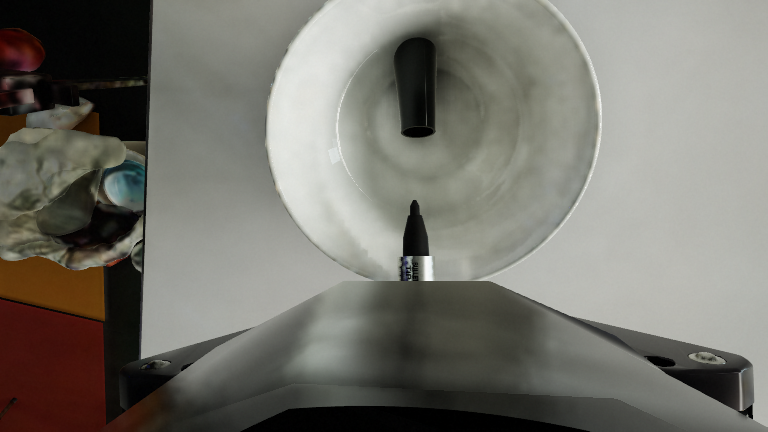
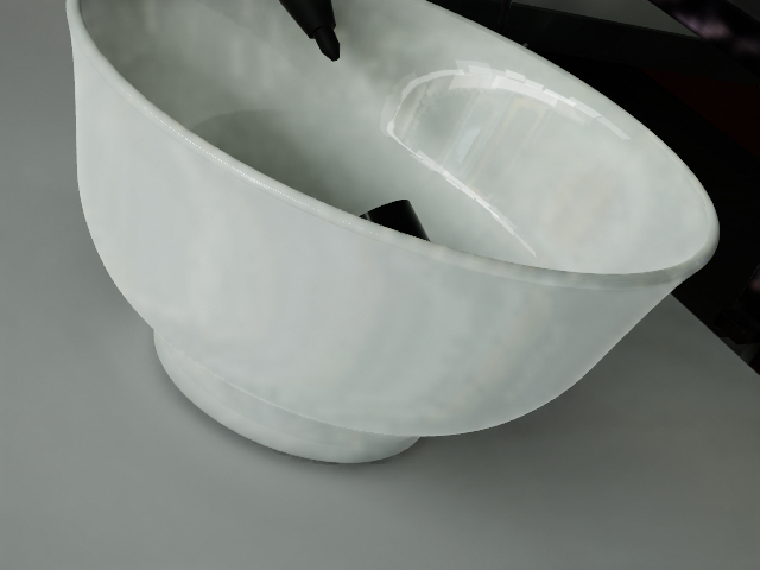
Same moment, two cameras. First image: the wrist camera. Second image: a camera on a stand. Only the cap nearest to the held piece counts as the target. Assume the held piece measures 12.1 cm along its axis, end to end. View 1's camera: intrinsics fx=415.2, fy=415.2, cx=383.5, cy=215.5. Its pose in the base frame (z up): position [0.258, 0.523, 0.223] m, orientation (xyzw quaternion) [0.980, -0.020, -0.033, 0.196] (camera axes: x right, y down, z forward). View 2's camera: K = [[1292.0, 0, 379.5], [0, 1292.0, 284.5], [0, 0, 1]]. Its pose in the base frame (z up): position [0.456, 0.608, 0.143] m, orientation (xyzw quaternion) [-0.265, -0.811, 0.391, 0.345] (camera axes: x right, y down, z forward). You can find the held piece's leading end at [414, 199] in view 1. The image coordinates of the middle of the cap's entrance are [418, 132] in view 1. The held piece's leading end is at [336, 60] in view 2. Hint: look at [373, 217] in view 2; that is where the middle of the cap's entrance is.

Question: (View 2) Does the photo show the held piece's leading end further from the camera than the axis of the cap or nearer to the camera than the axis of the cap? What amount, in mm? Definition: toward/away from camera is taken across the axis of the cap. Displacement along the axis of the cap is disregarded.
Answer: Nearer, 1.9 mm
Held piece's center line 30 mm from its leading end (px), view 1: [416, 272]
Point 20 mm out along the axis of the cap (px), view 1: [419, 176]
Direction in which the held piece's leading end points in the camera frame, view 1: [-0.02, -0.99, 0.14]
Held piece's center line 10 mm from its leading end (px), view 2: [315, 17]
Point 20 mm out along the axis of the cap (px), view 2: [332, 128]
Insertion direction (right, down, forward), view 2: [0.42, 0.90, -0.15]
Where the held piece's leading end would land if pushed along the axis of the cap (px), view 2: [403, 201]
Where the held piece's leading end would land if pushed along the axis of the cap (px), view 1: [412, 127]

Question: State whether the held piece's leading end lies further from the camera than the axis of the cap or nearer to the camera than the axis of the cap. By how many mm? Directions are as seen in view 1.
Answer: Nearer, 6.4 mm

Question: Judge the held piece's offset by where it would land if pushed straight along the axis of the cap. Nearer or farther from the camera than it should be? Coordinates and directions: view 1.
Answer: nearer
